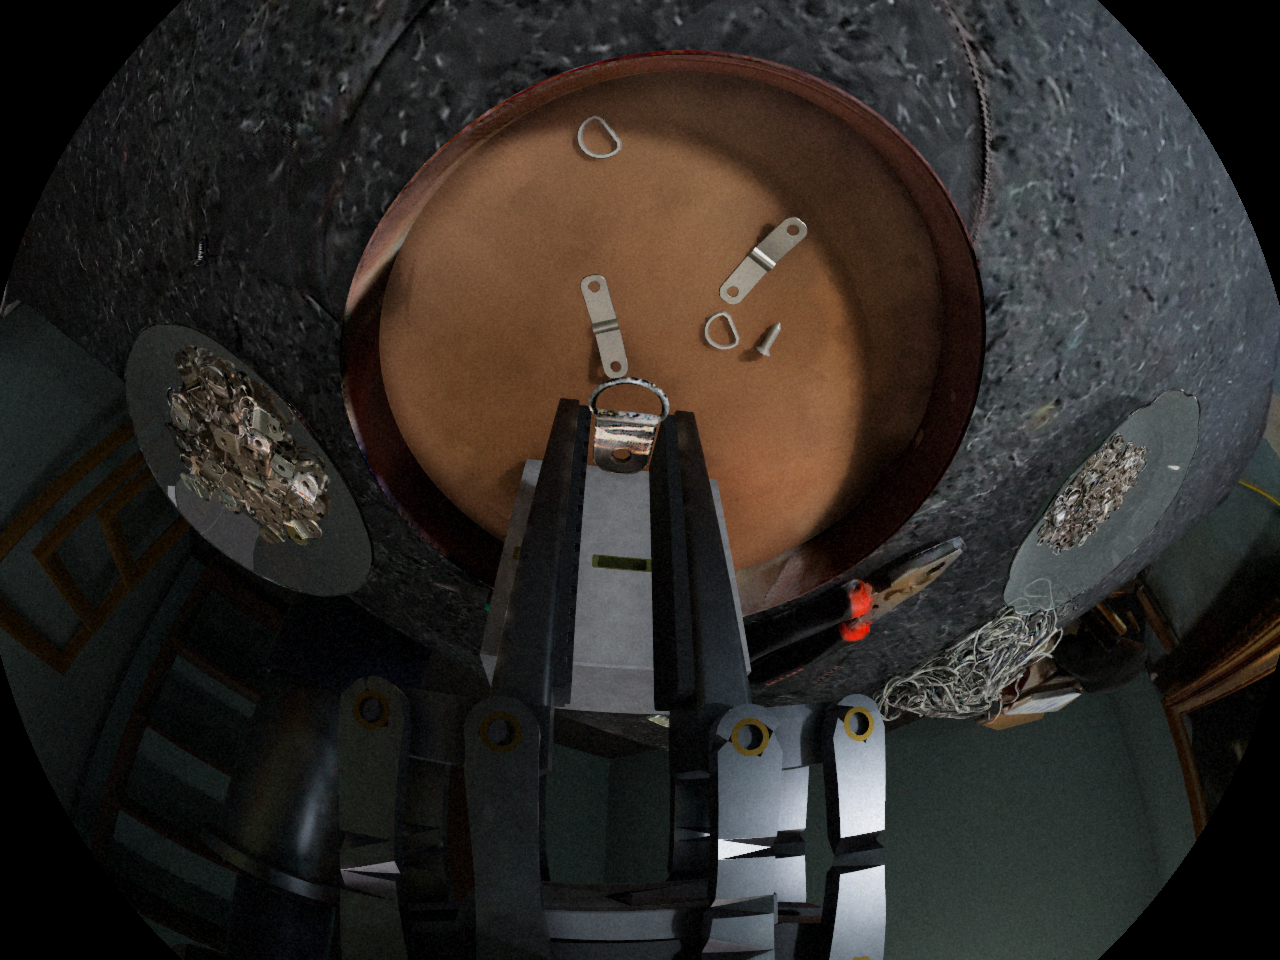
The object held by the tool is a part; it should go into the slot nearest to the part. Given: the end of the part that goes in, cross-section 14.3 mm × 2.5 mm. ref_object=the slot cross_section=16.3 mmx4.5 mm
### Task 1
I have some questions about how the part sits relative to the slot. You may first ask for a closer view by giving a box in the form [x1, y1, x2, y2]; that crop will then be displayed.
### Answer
[390, 330, 760, 700]
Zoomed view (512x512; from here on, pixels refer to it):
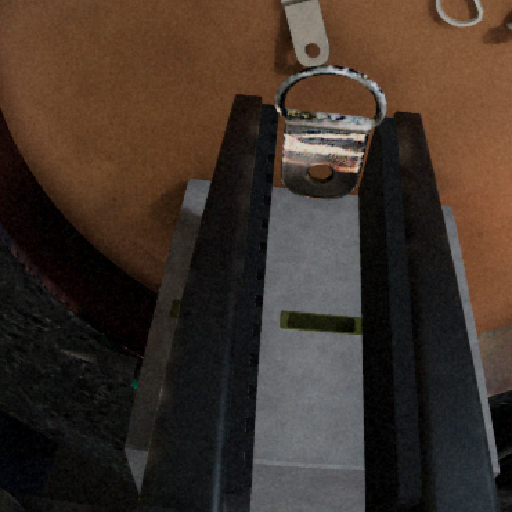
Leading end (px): (316, 197)
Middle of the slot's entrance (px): (321, 322)
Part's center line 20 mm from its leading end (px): (328, 117)
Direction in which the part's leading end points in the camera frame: [-0.14, 0.66, 0.74]
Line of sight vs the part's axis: 42°
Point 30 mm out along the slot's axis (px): (338, 233)
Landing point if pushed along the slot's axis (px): (296, 331)
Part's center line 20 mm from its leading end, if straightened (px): (330, 108)
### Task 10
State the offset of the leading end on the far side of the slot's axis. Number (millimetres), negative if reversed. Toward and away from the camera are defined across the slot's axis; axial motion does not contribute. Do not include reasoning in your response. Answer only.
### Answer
-3.9
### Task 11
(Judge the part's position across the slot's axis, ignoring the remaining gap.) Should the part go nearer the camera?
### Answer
No
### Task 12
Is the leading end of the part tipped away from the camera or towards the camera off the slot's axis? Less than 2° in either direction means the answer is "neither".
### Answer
Away
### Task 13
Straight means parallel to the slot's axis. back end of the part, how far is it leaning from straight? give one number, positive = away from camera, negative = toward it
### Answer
-7°
